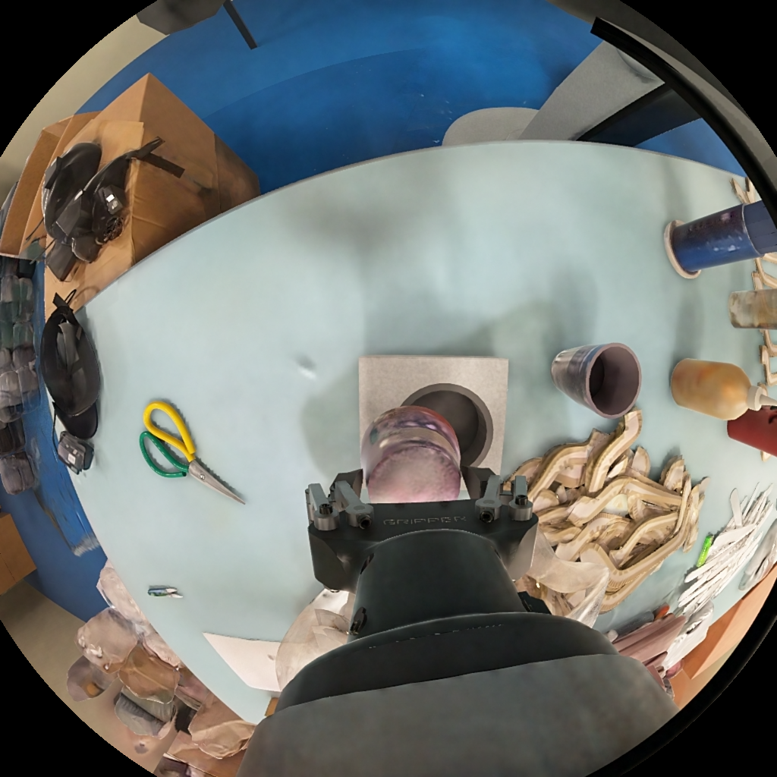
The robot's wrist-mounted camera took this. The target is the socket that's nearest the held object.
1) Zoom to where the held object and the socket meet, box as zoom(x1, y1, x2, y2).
zoom(280, 290, 520, 530)
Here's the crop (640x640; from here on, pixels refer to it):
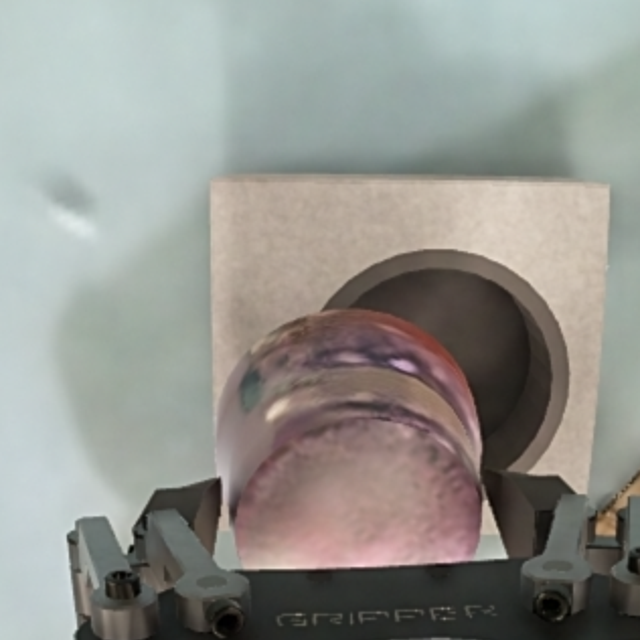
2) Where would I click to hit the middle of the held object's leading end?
(345, 436)
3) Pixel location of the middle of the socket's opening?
(435, 387)
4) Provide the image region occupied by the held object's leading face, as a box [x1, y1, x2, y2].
[214, 309, 474, 548]
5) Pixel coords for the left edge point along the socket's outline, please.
(317, 408)
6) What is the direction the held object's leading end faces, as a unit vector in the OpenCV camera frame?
[0.01, -0.20, 0.98]
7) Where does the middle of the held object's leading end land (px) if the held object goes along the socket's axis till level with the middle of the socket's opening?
(345, 402)
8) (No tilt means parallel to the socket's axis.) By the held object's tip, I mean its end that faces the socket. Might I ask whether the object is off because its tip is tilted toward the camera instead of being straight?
Yes
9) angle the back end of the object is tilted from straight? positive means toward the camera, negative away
-4°
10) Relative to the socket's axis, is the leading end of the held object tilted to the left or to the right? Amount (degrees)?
3 deg left
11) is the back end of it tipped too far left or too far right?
right
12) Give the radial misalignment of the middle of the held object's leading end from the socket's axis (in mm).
32.1
